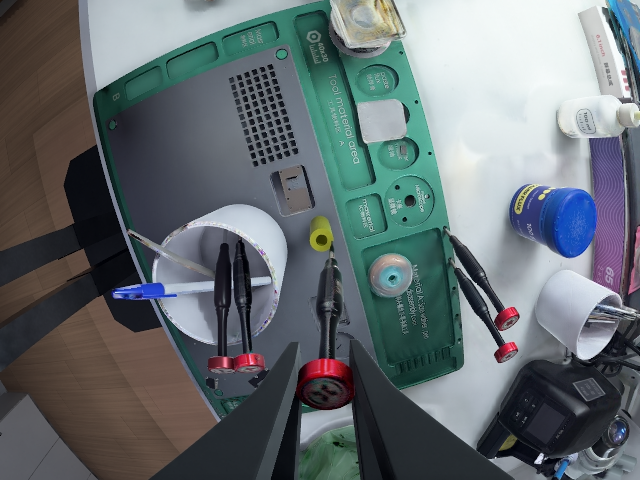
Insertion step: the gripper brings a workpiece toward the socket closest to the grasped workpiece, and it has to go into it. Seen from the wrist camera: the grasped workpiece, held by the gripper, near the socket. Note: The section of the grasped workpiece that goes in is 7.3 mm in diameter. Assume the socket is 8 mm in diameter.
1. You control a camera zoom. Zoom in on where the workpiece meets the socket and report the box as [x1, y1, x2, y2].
[270, 200, 370, 300]
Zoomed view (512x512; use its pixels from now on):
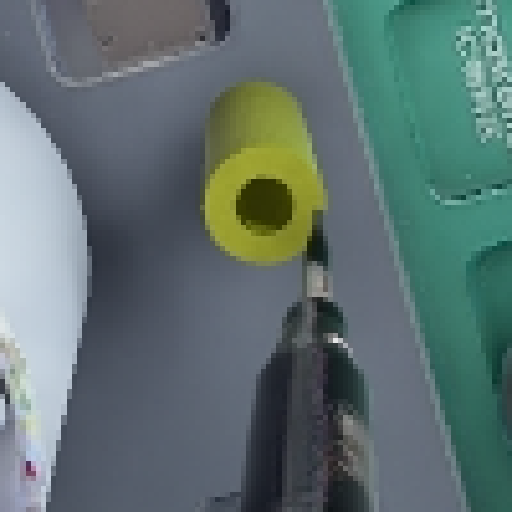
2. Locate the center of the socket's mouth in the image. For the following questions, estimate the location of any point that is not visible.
[264, 206]
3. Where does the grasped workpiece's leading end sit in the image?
[319, 208]
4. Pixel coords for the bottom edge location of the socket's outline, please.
[264, 235]
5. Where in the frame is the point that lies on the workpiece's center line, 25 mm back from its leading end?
[316, 287]
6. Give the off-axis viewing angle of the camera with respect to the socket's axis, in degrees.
14 degrees
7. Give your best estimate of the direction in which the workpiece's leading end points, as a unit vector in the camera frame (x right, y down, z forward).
[0.05, -0.37, 0.93]
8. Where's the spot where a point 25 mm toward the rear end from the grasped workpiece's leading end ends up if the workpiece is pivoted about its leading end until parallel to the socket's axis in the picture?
[332, 261]
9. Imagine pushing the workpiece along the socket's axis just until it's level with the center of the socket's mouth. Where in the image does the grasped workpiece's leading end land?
[318, 207]
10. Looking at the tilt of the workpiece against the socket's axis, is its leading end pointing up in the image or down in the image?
up
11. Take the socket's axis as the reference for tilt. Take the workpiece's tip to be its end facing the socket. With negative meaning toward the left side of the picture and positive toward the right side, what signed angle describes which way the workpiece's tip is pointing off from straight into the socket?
+4°
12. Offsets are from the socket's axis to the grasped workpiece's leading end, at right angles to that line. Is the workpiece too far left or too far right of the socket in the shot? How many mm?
Right, 7.2 mm
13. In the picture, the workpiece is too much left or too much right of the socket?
Too much right
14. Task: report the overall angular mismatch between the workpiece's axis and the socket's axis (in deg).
9 degrees
